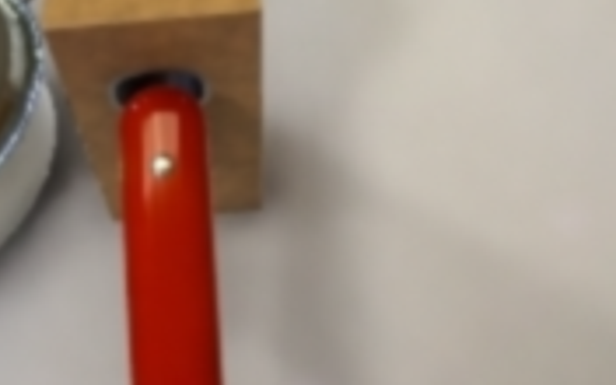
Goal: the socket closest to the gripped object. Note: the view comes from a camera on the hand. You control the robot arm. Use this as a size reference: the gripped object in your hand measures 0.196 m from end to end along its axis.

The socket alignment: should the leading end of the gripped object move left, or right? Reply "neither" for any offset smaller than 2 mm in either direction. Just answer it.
neither
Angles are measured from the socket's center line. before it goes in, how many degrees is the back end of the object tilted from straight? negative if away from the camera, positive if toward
-14.2°
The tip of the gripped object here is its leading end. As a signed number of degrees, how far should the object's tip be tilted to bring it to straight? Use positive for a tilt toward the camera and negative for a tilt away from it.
-14.2°
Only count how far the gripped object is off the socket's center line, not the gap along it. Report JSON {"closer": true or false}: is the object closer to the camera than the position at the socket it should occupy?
{"closer": true}
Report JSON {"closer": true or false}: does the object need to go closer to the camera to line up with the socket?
{"closer": false}
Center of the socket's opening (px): (159, 92)
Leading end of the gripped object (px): (160, 87)
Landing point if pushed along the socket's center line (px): (160, 82)
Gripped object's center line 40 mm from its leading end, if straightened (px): (165, 277)
